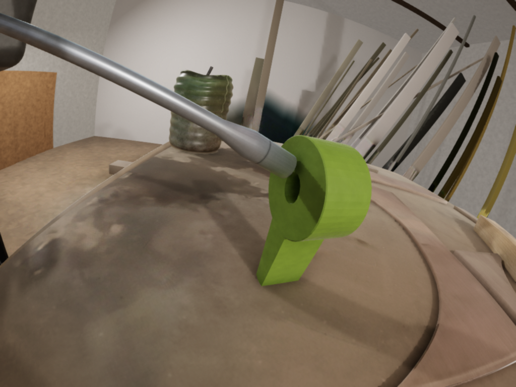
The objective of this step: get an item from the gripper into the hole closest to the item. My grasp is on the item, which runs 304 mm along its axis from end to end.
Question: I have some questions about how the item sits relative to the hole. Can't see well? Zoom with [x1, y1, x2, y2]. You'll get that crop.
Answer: [190, 90, 340, 240]
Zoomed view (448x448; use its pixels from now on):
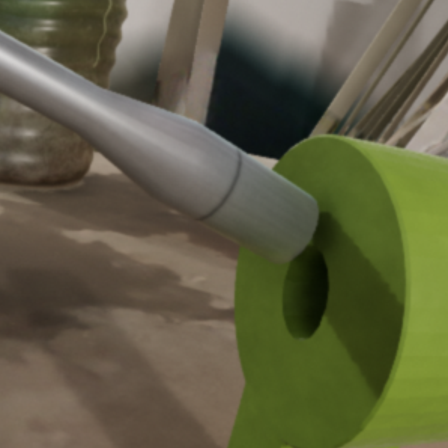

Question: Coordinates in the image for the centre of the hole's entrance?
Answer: (304, 292)

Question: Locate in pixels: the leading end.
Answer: (292, 229)

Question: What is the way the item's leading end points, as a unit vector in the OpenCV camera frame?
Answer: [0.75, 0.31, 0.58]

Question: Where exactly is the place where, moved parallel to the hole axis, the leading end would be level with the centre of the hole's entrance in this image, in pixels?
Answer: (313, 231)

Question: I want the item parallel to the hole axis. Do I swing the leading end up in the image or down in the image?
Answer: up

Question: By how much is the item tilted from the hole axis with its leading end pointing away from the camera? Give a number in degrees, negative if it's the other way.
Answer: +12

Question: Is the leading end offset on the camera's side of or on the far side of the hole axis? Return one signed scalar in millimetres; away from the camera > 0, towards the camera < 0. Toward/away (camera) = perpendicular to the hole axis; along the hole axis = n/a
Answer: -2

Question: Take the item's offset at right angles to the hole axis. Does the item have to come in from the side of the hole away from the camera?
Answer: No

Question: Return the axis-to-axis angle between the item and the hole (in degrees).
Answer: 21°
